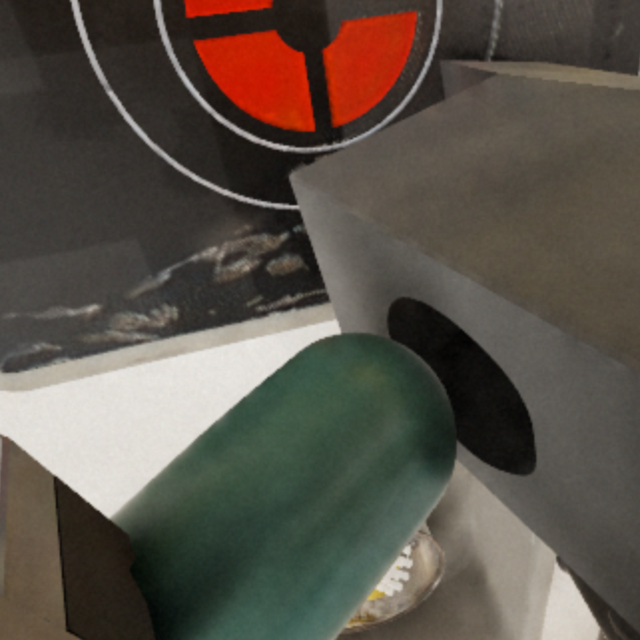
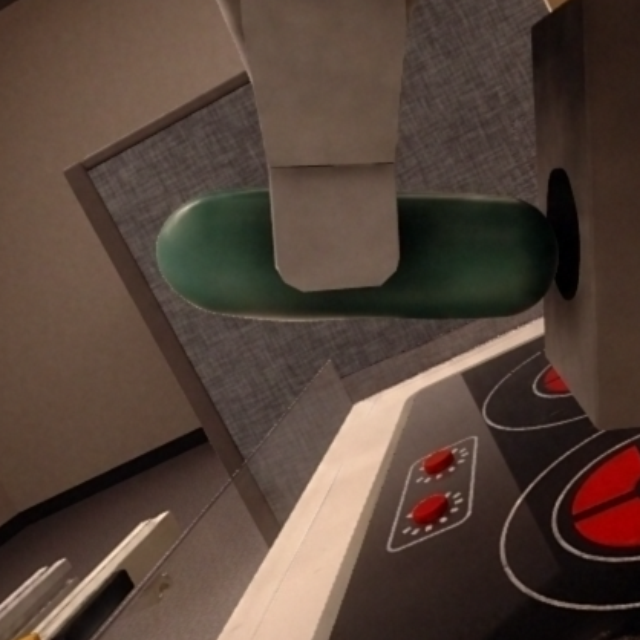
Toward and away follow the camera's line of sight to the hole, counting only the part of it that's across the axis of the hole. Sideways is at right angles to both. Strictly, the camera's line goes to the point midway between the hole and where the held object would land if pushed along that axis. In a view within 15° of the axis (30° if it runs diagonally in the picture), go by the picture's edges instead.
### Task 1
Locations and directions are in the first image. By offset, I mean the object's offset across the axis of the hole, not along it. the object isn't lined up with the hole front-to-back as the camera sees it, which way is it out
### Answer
back, away from the camera
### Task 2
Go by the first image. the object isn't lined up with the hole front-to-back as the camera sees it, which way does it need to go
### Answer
forward, toward the camera
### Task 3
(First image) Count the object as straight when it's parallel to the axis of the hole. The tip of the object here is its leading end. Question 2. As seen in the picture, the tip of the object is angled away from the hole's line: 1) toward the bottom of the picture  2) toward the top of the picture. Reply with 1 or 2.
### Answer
2
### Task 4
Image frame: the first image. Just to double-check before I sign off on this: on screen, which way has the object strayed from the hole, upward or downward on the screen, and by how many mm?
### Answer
Upward, 5 mm
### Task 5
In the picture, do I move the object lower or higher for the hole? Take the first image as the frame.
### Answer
Move it lower in the picture.
